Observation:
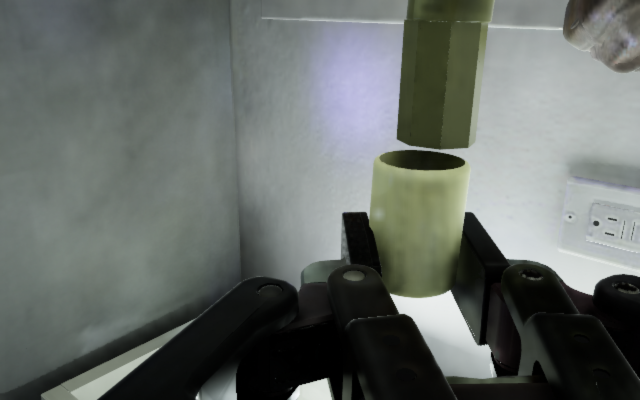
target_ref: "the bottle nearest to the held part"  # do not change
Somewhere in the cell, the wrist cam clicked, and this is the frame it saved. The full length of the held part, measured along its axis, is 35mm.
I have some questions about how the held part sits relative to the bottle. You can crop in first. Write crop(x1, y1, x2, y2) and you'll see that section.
crop(330, 60, 570, 300)
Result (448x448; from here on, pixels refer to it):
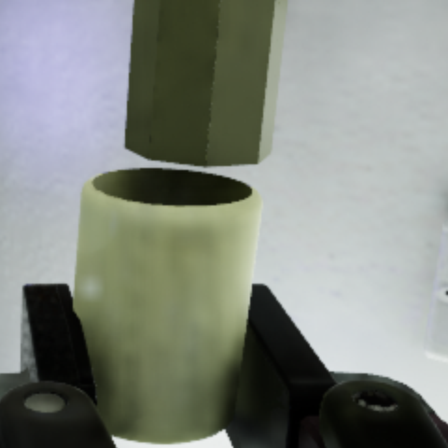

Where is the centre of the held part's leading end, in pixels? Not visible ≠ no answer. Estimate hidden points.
(171, 185)

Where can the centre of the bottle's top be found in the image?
(196, 150)

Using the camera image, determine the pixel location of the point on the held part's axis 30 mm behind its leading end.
(156, 382)

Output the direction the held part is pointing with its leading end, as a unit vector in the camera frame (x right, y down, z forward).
[0.02, -0.95, -0.31]

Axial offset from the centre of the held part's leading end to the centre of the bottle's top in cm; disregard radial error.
0.36 cm

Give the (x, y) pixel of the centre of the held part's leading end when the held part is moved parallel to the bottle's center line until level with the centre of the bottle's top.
(173, 160)

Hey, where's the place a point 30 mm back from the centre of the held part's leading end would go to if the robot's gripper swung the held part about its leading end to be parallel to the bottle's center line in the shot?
(155, 382)

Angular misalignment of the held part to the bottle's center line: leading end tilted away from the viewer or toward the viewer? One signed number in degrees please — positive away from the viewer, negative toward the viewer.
0

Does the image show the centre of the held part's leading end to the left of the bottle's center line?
yes

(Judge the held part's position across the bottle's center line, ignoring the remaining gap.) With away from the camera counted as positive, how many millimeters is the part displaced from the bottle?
-7.2 mm

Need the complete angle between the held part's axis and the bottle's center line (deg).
0°
